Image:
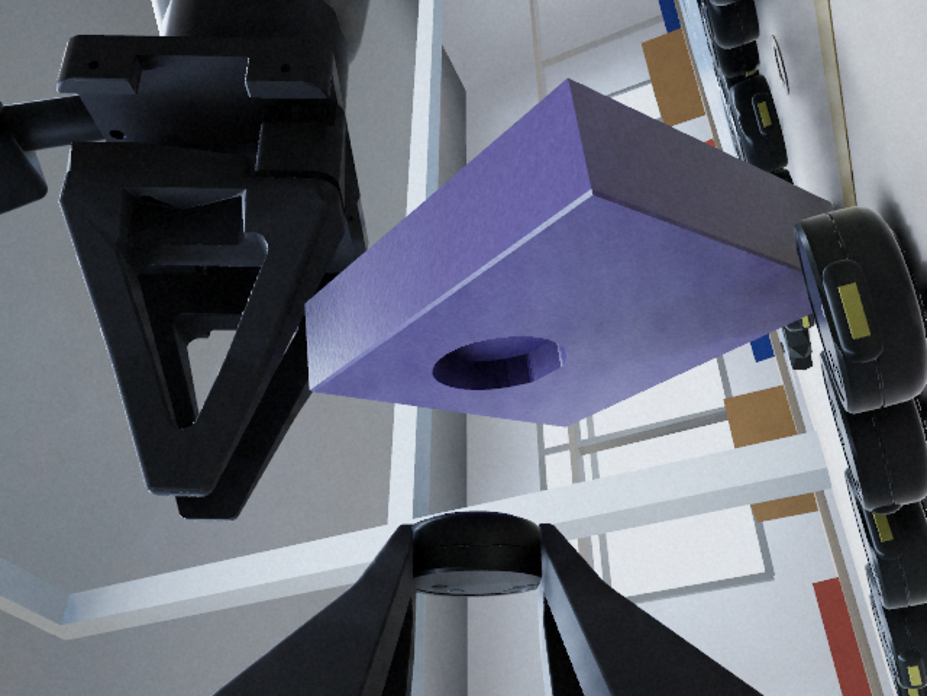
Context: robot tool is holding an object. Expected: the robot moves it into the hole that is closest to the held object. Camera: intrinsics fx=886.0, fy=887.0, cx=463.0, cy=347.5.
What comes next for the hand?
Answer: Swing the object's rear end 6° right and 2° away from the camera, pivoting on its leading end. Shift the object 10.3 mm right and 7.4 mm away from the camera. Then slide it straight in.
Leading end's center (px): (473, 521)
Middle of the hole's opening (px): (500, 365)
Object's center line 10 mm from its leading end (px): (474, 571)
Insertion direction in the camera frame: [-0.12, -0.91, 0.39]
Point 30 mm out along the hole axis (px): (519, 493)
